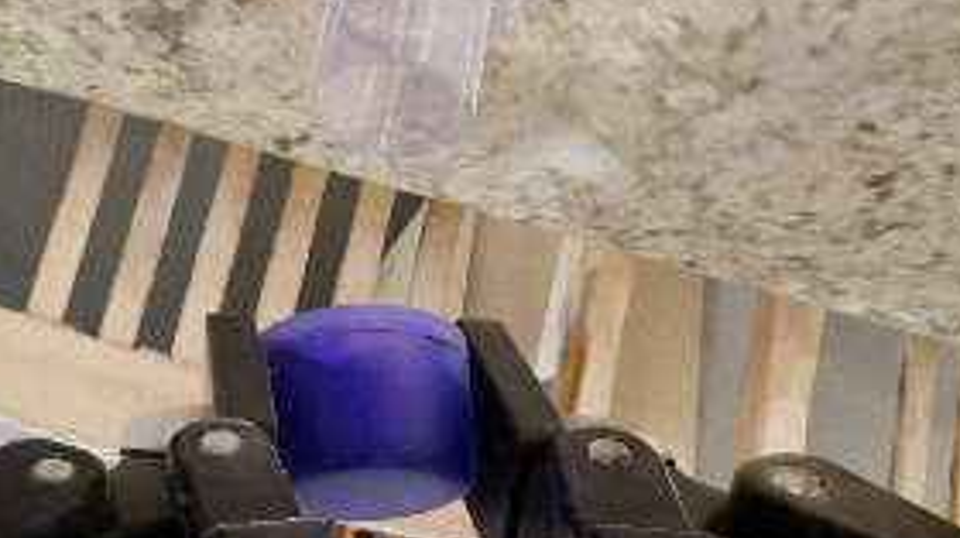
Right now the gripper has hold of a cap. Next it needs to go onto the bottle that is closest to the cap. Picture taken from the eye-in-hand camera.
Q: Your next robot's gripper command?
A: Tilt the cap's back end 13° to the left, pivoting on its leading end. Shift the cap 1.7 mm to the left and 9.0 mm toward the viewer. Then push it straight on.
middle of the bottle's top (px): [388, 109]
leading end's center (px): [354, 350]
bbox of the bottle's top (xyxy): [305, 55, 473, 157]
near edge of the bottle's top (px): [397, 56]
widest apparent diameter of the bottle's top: 170 px
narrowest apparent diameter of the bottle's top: 100 px
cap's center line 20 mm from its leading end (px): [364, 483]
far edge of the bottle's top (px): [379, 156]
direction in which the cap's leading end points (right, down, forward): [0.00, -0.90, 0.43]
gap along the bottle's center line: 35.9 mm
